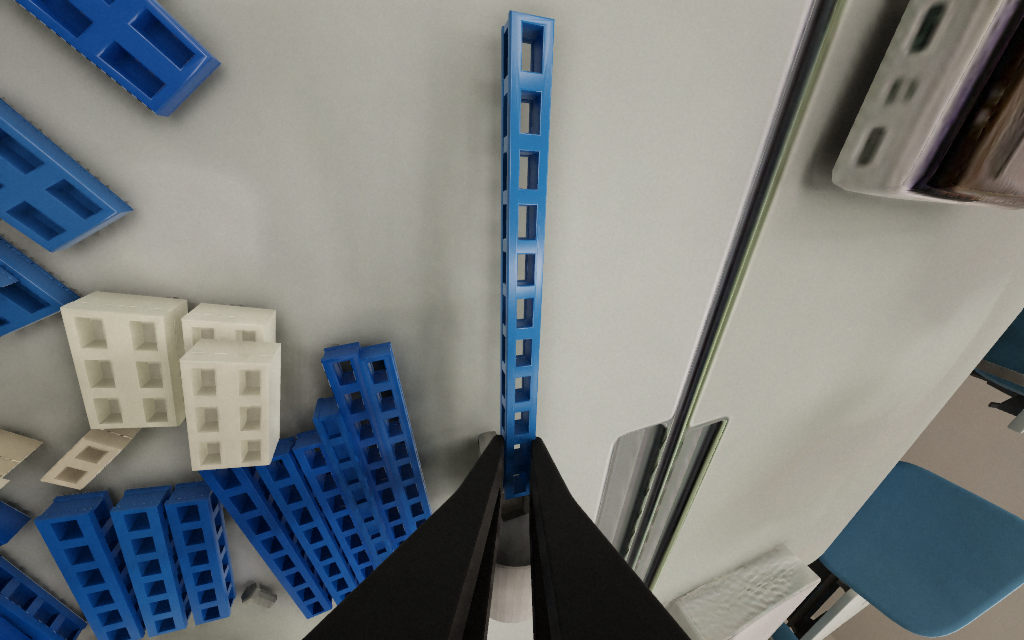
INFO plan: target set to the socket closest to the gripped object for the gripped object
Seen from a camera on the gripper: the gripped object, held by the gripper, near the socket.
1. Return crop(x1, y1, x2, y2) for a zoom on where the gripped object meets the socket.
crop(430, 420, 570, 560)
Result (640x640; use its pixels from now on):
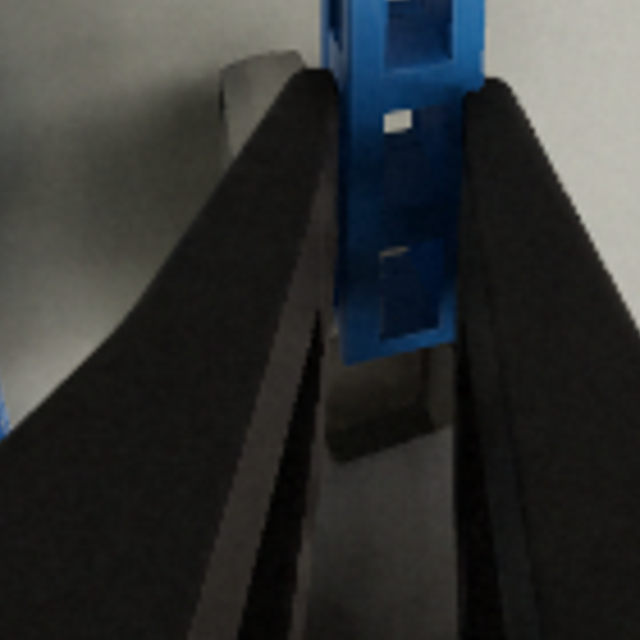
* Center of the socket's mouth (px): (386, 381)
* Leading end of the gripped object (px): (393, 311)
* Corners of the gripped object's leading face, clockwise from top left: (317, 285), (438, 258), (473, 338), (344, 370)
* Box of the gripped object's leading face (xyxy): [317, 258, 473, 370]
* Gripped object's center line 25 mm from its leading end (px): (400, 31)
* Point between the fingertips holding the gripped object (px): (399, 139)
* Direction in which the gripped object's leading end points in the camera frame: [-0.01, 0.95, 0.32]
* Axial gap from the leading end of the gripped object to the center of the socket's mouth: 0.0042 m
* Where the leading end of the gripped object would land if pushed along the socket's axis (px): (391, 348)
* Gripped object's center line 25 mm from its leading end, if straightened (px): (411, 65)

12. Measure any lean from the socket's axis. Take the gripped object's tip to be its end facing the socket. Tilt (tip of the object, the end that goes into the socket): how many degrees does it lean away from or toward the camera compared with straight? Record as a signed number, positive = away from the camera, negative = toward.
-7°

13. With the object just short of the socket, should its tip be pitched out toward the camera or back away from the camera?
Back away from the camera

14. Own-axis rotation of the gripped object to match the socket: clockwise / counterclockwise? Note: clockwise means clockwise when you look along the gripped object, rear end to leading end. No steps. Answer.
Counterclockwise

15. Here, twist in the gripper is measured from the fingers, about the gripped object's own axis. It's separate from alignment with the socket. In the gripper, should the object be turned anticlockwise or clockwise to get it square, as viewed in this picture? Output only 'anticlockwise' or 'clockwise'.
clockwise

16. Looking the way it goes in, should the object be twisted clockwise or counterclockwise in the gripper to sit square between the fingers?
It should be twisted clockwise in the gripper.

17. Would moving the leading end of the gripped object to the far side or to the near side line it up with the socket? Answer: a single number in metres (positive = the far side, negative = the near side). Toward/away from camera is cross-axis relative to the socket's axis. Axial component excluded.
-0.0027

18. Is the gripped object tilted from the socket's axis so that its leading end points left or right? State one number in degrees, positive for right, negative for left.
2
